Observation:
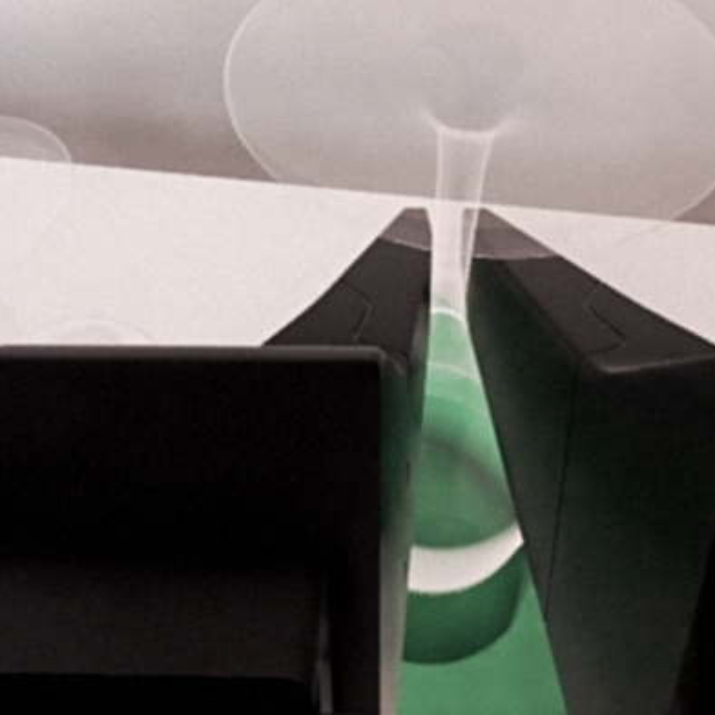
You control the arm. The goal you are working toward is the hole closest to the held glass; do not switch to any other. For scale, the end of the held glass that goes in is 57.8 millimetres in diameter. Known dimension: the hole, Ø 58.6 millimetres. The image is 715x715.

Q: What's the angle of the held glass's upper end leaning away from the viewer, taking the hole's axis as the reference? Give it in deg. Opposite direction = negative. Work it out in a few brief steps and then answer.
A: Lower end at (426, 466)
50 mm back along its center line: (438, 379)
If it were straight, that would be at (437, 375)
The difference has a component of 4.2 px toward the viewer
At about 4.69 px/mm, that's 4.2 / 4.69 = 0.9 mm
Its upper end leans asin(0.9 / 50) = 1° that way, so its lower end points away from the viewer
=> -1
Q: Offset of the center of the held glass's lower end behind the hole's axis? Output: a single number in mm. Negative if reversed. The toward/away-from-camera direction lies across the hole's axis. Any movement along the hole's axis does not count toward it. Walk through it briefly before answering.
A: Lower end at (426, 466), hole at (422, 510)
Gap along the axis ≈ 1.9 mm
Pushed straight in, it lands at (425, 469)
Its miss has a component of 40.8 px away from the viewer
Scale that way ≈ 4.26 px/mm
Offset = 40.8 / 4.26 = 9.6 mm
=> 9.6
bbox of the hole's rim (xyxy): [305, 395, 542, 663]
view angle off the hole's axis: 17°
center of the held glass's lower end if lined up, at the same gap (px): (423, 508)
